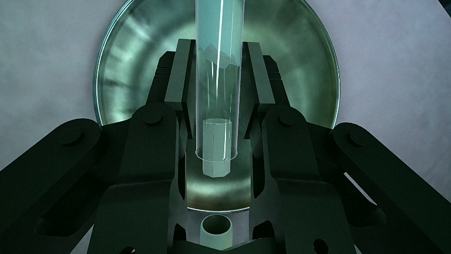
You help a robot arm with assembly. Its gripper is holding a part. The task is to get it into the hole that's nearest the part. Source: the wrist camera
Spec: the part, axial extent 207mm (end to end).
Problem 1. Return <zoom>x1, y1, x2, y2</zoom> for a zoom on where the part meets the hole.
<zoom>120, 14, 360, 254</zoom>
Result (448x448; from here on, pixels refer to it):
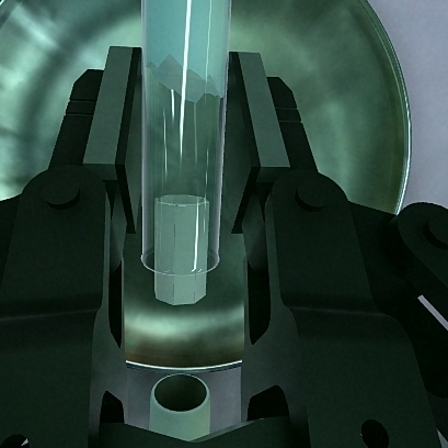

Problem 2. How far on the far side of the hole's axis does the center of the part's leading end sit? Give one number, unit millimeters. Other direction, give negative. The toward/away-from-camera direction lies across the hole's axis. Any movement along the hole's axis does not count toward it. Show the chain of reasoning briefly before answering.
Leading end at (179, 292), hole at (180, 391)
Gap along the axis ≈ 33.8 mm
Pushed straight in, it lands at (176, 400)
Its miss has a component of 8.6 px nearer to the camera
Scale that way ≈ 2.39 px/mm
Offset = 8.6 / 2.39 = 3.6 mm
Answer: -3.6

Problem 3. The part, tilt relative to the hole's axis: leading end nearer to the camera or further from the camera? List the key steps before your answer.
Leading end at (179, 292)
50 mm back along its center line: (184, 103)
If it were straight, that would be at (184, 104)
The difference has a component of 2.0 px nearer to the camera
At about 0.58 px/mm, that's 2.0 / 0.58 = 3.4 mm
Its rear end leans asin(3.4 / 50) = 4° that way, so its leading end points further from the camera
Answer: further

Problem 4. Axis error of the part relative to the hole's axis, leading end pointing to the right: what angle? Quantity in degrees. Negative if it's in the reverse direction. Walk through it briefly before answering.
Leading end at (179, 292)
50 mm back along its center line: (184, 103)
If it were straight, that would be at (184, 104)
The difference has a component of 0.2 px to the left
At about 4.05 px/mm, that's 0.2 / 4.05 = 0.0 mm
Its rear end leans asin(0.0 / 50) = 0° that way
Answer: 0
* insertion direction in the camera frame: [-0.03, 0.98, 0.17]
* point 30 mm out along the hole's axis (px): (183, 299)
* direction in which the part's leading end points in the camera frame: [-0.03, 0.97, 0.24]
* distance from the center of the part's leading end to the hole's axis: 3.7 mm
